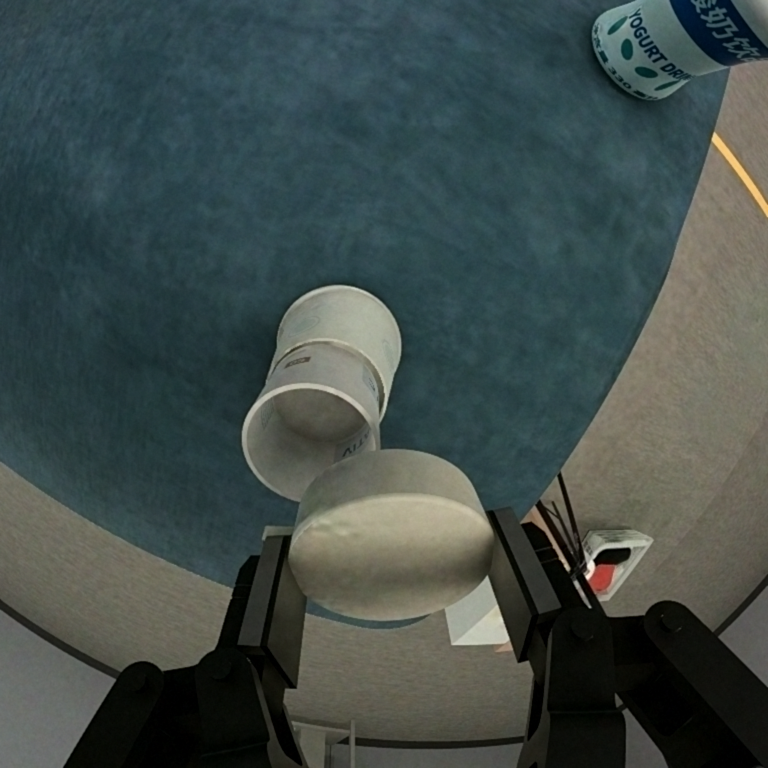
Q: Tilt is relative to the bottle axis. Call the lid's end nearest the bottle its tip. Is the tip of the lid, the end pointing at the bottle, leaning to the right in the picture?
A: No
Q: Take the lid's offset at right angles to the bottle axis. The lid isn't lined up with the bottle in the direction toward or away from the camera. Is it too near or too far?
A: Too far
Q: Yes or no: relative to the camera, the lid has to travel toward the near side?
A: Yes
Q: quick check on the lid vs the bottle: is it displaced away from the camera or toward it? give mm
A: away from the camera, 6.0 mm
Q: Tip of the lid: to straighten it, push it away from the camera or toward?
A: Away
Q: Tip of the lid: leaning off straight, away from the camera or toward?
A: Toward
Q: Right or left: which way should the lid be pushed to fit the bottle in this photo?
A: It should be pushed to the left.
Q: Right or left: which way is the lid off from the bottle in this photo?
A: It's off to the right.
